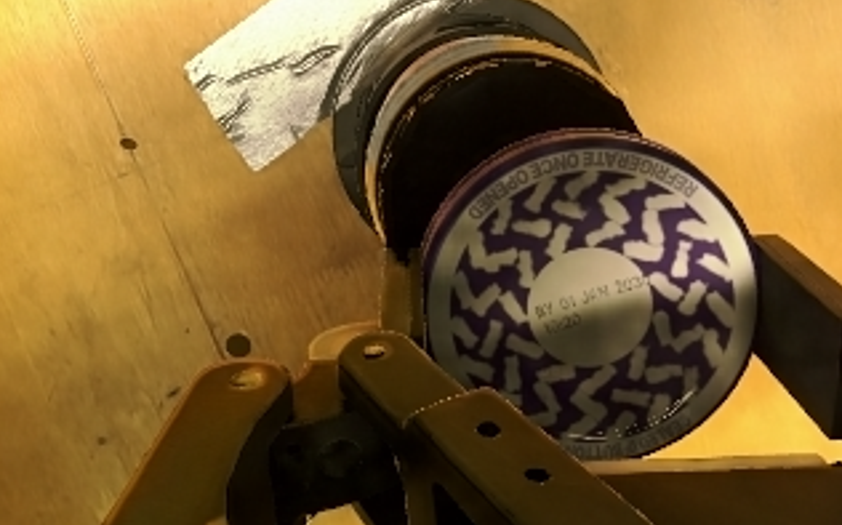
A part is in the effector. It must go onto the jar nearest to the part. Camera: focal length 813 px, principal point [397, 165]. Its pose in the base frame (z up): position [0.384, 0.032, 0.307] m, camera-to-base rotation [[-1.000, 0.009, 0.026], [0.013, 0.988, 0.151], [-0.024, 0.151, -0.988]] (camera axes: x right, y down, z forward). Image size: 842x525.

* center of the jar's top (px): [519, 203]
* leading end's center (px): [580, 293]
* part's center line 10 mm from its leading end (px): [591, 311]
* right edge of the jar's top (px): [661, 204]
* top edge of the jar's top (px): [523, 61]
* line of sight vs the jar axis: 13.4 degrees

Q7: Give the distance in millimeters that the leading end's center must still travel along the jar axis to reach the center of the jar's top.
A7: Unclear from nearly end-on: about 10 to 29 mm. A look from the side would settle it.
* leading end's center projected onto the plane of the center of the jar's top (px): [568, 274]

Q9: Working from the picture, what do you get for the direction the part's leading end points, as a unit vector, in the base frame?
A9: [0.01, -0.02, -1.00]

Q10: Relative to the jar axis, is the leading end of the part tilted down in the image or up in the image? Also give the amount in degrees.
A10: 1.1 degrees up

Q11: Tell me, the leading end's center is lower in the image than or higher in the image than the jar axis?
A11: lower

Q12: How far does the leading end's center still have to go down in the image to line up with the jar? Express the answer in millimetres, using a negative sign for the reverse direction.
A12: -15.7
